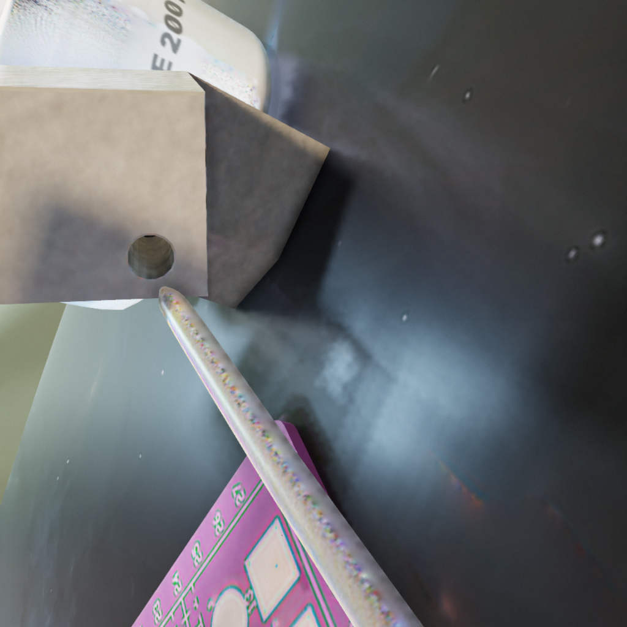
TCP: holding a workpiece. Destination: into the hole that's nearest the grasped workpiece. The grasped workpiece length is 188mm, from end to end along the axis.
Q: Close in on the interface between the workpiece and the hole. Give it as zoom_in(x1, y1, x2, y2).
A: zoom_in(50, 170, 340, 460)
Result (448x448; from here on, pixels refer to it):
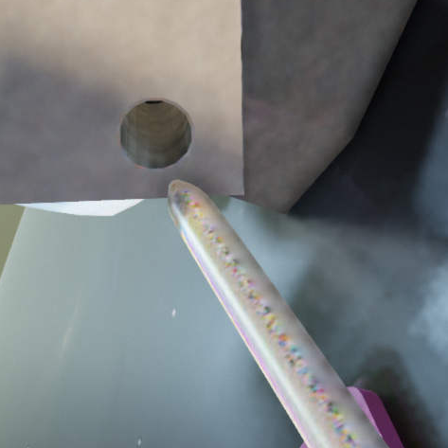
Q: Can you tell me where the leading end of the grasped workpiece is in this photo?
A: (174, 183)
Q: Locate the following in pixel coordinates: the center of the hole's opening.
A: (155, 135)
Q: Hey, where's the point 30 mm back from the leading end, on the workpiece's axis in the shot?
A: (304, 391)
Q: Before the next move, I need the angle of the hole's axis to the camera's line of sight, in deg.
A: 18°
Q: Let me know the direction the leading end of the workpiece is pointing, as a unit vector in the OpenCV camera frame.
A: [-0.46, -0.51, 0.72]
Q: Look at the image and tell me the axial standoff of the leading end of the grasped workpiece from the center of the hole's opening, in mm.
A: 16.2 mm
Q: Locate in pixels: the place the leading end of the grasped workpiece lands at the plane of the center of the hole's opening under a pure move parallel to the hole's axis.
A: (170, 129)
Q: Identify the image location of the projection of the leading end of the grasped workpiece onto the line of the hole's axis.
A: (158, 190)
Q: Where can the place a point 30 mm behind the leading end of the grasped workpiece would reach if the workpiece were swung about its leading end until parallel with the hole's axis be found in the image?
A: (188, 344)
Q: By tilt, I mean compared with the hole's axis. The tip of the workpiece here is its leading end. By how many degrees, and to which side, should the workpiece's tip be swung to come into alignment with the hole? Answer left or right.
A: 15 degrees, right
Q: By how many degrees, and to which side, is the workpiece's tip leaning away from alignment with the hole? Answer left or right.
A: 15 degrees, left
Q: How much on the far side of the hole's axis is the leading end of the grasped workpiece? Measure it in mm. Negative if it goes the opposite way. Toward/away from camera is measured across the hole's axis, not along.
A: -0.5
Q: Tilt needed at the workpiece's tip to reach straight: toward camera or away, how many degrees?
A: Away, 11°
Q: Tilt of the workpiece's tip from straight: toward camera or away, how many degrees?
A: Toward, 11°
